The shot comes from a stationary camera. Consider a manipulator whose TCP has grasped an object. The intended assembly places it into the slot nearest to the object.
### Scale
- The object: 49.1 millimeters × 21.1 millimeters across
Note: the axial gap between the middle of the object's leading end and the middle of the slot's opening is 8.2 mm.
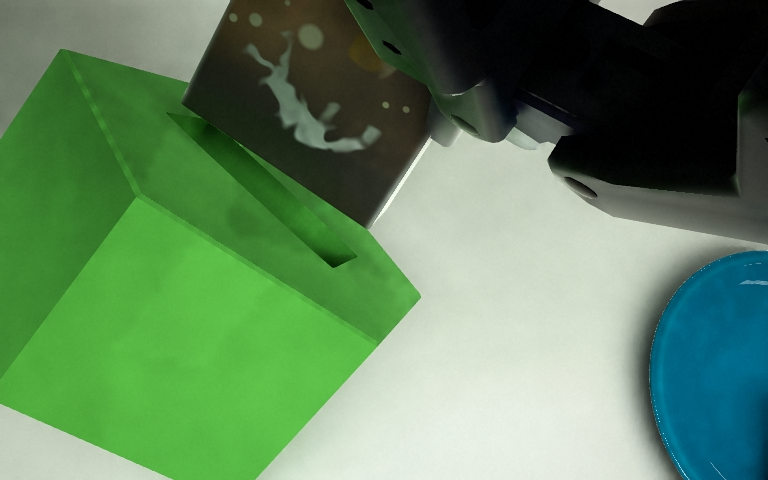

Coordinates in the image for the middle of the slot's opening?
(266, 187)
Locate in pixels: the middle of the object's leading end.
(288, 160)
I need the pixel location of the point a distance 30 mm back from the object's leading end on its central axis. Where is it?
(355, 44)
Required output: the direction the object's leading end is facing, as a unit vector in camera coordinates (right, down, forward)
[-0.53, 0.79, 0.31]
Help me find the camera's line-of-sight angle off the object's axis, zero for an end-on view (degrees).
73°
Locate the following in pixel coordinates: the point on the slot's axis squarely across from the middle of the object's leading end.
(288, 161)
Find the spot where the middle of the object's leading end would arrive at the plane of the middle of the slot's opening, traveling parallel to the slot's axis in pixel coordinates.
(266, 187)
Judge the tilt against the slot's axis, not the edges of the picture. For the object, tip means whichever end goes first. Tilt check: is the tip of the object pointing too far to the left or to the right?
right
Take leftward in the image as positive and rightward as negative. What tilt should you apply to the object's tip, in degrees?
8°
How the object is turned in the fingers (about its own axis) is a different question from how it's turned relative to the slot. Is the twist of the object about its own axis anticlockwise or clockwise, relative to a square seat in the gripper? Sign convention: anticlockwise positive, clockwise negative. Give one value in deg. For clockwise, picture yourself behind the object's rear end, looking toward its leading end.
+1
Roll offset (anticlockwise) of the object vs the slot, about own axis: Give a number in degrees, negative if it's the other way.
+7
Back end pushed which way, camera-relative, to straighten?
Away from the camera.
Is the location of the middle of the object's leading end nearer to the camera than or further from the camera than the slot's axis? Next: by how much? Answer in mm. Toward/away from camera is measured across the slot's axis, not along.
0 mm
